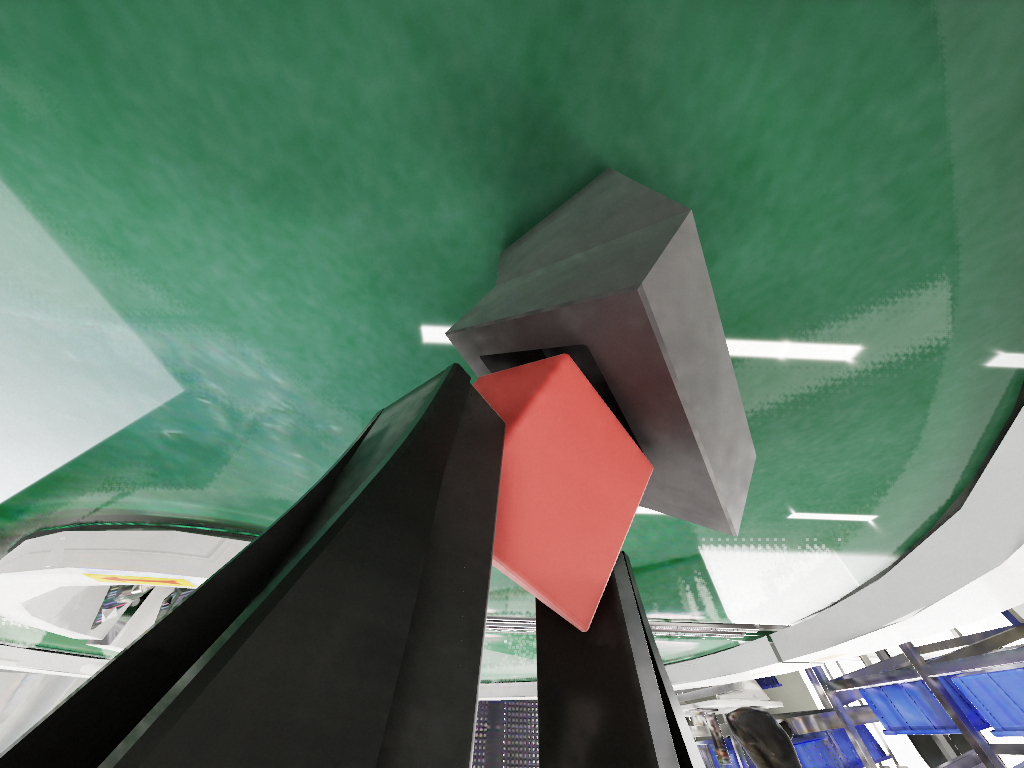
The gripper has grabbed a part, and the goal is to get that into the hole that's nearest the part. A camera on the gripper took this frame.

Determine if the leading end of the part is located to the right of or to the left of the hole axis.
Right
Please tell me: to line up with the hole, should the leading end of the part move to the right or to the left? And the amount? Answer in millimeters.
Left, 2 mm
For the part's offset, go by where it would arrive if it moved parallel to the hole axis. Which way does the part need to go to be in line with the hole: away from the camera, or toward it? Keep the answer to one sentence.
It needs to go away from the camera.
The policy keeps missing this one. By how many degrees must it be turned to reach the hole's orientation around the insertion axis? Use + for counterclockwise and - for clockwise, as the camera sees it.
-9.1°
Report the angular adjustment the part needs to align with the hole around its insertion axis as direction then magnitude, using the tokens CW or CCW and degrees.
CW 9.1
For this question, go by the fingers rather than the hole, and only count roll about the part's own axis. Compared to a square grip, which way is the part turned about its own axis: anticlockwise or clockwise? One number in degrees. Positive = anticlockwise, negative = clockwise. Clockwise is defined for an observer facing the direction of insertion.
5.2
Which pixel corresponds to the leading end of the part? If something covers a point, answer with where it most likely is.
(557, 416)
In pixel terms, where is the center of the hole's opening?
(557, 404)
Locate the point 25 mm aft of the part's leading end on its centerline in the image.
(502, 502)
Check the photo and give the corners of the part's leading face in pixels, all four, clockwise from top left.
(479, 375), (568, 350), (656, 467), (551, 455)
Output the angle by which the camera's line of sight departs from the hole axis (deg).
60.2°
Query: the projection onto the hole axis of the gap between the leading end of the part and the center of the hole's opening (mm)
4 mm
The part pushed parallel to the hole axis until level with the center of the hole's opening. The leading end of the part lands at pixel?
(564, 406)
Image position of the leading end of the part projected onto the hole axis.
(550, 414)
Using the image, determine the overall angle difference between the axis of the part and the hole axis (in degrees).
0.6°
